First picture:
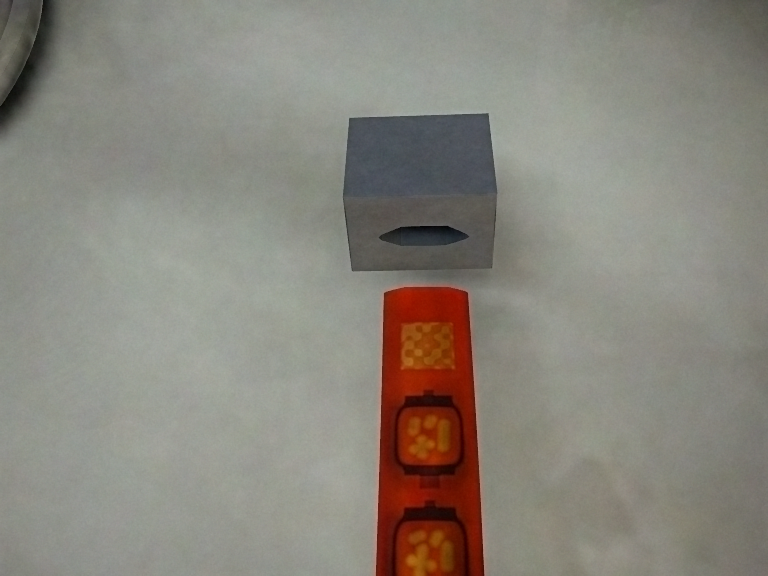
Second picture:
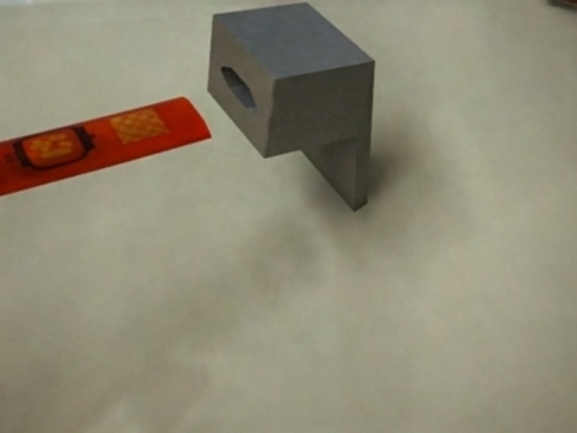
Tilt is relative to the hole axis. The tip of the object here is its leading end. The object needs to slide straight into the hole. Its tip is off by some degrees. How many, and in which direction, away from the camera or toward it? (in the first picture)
4 degrees, toward the camera.
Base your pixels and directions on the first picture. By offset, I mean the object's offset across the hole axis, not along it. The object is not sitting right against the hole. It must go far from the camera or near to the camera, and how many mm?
Near to the camera, by 7 mm.
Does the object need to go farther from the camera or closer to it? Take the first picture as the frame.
Closer to the camera, by 7 mm.
